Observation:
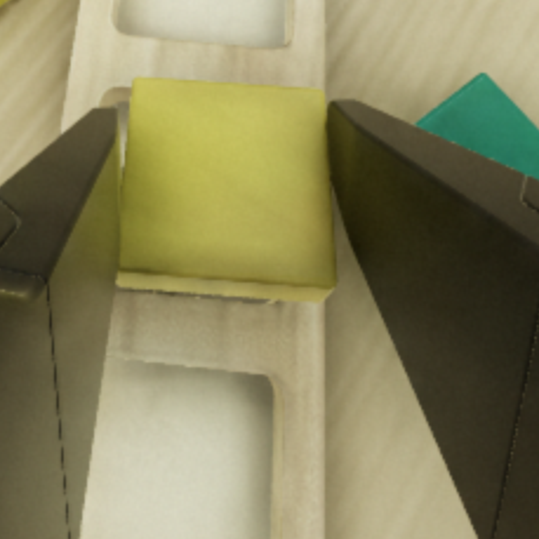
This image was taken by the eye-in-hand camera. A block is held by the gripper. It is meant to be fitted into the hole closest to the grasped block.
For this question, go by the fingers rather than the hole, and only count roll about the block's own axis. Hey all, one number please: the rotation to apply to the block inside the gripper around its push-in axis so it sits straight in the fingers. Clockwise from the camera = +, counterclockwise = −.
-6°
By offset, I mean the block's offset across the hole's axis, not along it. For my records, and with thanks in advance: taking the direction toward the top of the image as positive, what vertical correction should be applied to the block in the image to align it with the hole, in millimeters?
+5 mm
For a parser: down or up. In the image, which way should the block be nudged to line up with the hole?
up
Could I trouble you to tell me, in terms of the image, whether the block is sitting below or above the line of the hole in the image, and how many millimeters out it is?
Below, 5 mm
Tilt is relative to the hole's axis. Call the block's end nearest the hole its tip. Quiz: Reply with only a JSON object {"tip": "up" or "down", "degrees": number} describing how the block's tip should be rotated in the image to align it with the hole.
{"tip": "up", "degrees": 11}
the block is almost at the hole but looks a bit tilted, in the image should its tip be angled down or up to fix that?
its tip should be angled up.
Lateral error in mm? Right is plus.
5 mm
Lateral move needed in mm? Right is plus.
-5 mm
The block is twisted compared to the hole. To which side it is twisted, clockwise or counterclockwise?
Counterclockwise
